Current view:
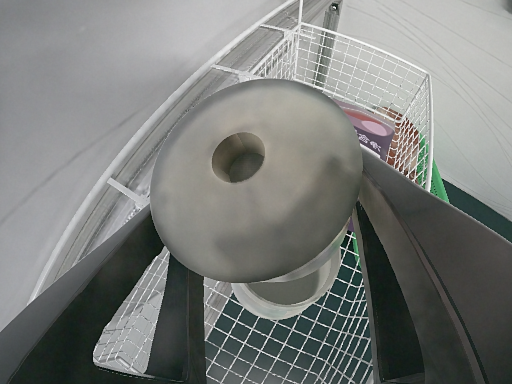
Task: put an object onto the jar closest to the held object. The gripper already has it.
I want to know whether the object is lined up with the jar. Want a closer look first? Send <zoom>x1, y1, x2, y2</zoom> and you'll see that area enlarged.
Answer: <zoom>150, 40, 450, 340</zoom>
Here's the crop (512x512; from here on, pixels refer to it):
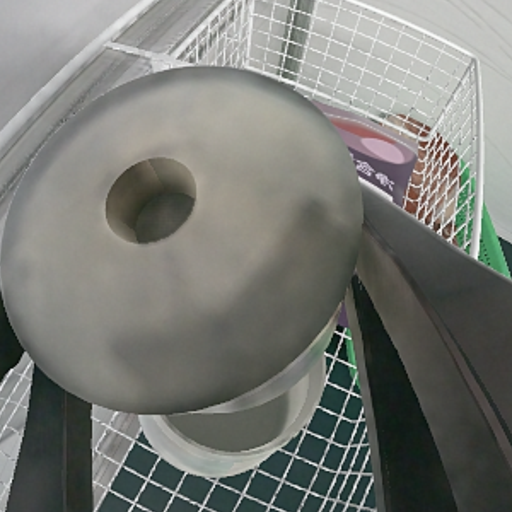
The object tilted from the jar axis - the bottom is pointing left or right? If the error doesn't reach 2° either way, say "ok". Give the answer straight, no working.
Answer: Right
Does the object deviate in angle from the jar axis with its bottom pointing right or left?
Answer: Right
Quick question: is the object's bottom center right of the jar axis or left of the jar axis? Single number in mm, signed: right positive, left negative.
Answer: -10
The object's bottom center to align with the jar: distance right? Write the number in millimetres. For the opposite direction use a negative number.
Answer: 10
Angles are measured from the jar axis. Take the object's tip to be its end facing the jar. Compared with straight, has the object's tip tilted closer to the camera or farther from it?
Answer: Farther from the camera.
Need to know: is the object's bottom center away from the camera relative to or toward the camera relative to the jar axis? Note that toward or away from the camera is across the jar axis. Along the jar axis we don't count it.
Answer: Away
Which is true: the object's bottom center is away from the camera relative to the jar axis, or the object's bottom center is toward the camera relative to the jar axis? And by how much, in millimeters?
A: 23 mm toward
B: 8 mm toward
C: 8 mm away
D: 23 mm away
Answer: C
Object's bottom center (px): x=215, y=285
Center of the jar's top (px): x=237, y=363
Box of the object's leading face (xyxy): [103, 178, 342, 413]
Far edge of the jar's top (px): x=260, y=280
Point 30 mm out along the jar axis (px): x=255, y=327
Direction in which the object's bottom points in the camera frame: [0.30, 0.35, 0.89]
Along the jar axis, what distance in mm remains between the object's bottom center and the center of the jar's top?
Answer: Hard to tell from nearly end-on: roughly 19 to 31 mm. A side view would settle it.
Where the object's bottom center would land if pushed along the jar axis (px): x=209, y=323
